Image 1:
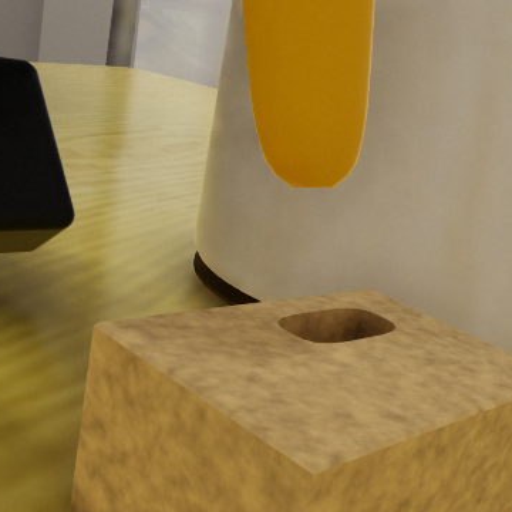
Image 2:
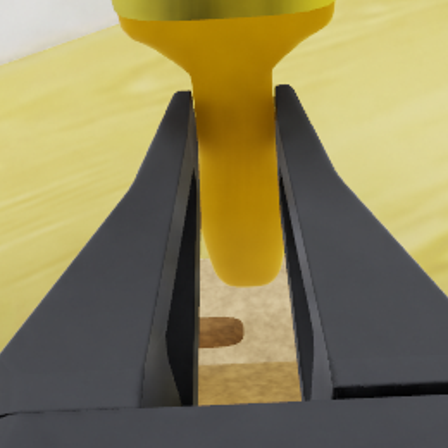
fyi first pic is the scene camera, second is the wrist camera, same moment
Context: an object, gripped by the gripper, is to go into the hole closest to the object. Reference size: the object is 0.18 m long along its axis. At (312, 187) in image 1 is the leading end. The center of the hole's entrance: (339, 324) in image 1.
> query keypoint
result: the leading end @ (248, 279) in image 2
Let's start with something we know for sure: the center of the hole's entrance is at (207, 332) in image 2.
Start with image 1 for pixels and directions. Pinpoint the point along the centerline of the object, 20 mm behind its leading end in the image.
(311, 40)
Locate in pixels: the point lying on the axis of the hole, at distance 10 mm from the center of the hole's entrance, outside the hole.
(352, 266)
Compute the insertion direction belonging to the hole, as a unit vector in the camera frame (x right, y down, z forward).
[-0.23, 0.93, 0.29]
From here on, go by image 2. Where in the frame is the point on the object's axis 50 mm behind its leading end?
(241, 194)
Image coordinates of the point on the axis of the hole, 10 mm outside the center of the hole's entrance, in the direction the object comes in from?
(204, 312)
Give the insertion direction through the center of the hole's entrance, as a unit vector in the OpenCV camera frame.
[0.07, 0.66, 0.75]
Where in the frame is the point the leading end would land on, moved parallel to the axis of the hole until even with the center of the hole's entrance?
(252, 327)
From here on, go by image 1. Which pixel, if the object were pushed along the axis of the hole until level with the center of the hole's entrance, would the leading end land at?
(281, 337)
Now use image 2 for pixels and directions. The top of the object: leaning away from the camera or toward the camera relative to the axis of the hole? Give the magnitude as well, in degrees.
toward, 16 deg
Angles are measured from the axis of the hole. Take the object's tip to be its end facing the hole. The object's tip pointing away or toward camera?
away
